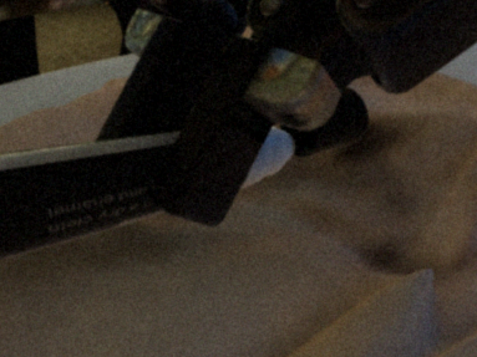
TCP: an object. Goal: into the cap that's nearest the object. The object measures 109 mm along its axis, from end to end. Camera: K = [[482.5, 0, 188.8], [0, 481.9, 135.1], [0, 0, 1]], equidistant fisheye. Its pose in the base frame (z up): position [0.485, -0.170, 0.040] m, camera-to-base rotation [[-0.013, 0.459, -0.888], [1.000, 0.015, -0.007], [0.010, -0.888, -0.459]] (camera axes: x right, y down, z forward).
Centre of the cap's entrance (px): (297, 132)
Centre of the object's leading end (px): (283, 145)
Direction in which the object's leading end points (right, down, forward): [0.68, -0.10, 0.72]
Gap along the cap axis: 6 mm
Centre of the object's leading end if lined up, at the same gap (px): (284, 137)
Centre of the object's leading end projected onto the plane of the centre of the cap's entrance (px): (296, 140)
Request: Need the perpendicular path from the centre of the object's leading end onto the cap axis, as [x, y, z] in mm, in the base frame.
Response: [0.0, 0.0, 2.7]
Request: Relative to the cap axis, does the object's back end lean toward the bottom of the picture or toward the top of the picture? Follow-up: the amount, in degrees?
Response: 4° up
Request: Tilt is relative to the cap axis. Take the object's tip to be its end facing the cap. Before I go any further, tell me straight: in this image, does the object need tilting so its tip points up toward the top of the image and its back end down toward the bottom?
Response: Yes
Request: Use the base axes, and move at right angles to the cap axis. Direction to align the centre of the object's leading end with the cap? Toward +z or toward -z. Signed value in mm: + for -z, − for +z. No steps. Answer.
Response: -3
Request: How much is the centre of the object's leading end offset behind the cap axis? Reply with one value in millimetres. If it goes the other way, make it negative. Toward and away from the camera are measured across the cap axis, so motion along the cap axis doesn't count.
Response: 2
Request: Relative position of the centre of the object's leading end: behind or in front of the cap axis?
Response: Behind
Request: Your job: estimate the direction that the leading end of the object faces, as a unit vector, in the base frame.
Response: [-0.70, 0.68, -0.23]
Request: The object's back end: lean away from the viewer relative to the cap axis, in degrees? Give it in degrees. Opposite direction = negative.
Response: -18
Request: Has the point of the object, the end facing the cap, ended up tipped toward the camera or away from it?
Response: Away from it
